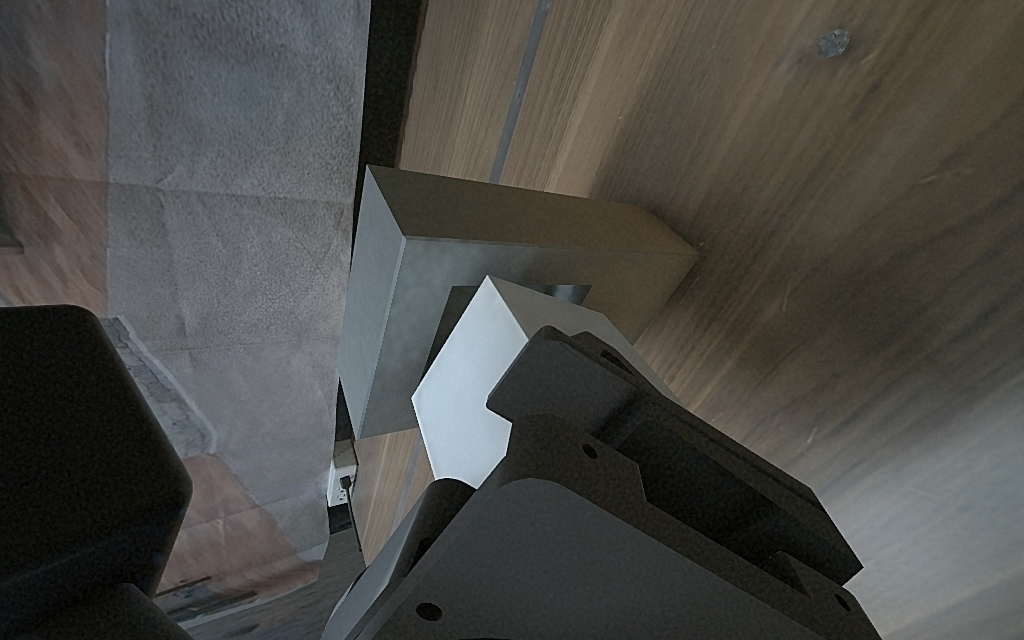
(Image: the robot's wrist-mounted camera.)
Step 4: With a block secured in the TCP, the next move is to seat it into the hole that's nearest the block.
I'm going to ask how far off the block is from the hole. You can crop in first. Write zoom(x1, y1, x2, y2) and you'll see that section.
zoom(300, 180, 680, 560)
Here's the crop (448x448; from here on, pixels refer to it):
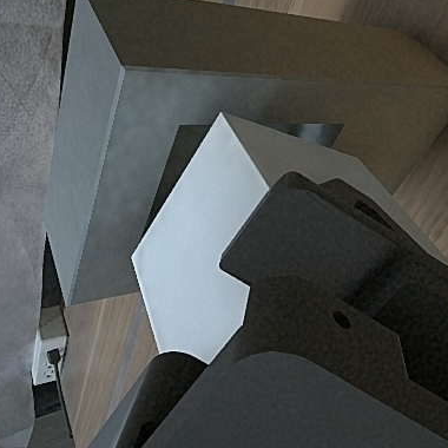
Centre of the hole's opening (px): (238, 193)
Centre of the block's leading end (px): (249, 205)
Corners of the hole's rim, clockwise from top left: (179, 124), (345, 123), (277, 238), (132, 263)
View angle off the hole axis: 56°
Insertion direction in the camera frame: [-0.44, -0.68, 0.59]
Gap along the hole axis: 10.6 mm
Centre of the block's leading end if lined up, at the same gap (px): (250, 213)
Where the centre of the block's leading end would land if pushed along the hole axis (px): (236, 184)
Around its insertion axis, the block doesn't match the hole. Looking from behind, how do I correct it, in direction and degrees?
Counter-clockwise by 14°
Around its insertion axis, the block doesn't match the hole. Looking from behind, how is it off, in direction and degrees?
Clockwise by 14°
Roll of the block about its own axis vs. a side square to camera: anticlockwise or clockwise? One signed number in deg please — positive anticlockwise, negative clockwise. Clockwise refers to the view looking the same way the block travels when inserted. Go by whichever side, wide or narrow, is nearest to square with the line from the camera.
+36
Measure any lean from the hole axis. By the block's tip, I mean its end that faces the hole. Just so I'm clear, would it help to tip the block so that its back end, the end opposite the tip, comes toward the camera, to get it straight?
No
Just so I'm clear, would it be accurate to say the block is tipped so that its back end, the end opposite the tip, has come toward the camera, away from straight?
Yes
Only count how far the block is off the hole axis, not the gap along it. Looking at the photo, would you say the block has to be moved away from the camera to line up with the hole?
Yes
